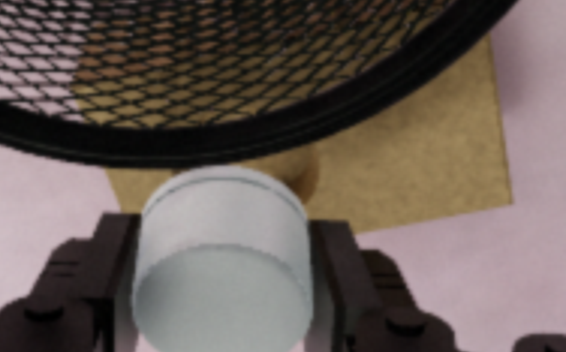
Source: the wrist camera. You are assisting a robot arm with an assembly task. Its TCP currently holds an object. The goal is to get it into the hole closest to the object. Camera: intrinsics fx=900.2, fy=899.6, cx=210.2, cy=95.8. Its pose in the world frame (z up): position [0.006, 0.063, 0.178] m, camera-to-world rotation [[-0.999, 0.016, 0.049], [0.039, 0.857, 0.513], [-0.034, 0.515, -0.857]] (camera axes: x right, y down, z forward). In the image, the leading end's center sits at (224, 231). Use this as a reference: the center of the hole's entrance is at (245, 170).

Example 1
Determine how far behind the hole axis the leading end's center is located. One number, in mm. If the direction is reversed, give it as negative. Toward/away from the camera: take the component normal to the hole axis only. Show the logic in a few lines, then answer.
Leading end at (224, 231), hole at (245, 170)
Gap along the axis ≈ 26.7 mm
Pushed straight in, it lands at (227, 146)
Its miss has a component of 23.8 px toward the viewer
Scale that way ≈ 4.05 px/mm
Offset = 23.8 / 4.05 = 5.9 mm
Final answer: -5.9
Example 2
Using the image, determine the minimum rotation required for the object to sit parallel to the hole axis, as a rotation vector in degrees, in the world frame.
[2, 0, 0]
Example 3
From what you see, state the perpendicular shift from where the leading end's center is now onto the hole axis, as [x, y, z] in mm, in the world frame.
[-3.7, 6.0, 0.0]
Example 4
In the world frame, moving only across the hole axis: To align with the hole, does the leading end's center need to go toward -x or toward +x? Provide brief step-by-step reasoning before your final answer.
Move to the right ≈ 3.9 mm, along [-1.00, 0.04, 0.00]
Move away from the viewer ≈ 5.9 mm, along [0.04, 1.00, 0.00]
x: 3.9 × -1.0 + 5.9 × 0.04 = -3.7 mm
Final answer: -x
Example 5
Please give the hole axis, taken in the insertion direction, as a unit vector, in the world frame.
[0.00, 0.00, -1.00]
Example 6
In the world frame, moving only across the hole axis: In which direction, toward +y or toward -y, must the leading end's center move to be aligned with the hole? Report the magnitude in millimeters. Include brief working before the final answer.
Move to the right ≈ 3.9 mm, along [-1.00, 0.04, 0.00]
Move away from the viewer ≈ 5.9 mm, along [0.04, 1.00, 0.00]
y: 3.9 × 0.04 + 5.9 × 1.0 = 6.1 mm
Final answer: +y, 6.1 mm
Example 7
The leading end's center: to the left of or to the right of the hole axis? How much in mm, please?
left, 3.9 mm
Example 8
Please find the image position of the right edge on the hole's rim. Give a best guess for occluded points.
(320, 171)
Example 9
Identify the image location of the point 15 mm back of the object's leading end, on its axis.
(222, 294)
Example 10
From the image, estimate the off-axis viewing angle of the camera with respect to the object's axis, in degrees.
42°
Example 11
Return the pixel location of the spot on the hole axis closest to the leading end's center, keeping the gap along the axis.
(245, 257)
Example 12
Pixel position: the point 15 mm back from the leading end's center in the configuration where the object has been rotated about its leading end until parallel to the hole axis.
(222, 291)
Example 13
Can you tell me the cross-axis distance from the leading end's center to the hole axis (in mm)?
7.0 mm
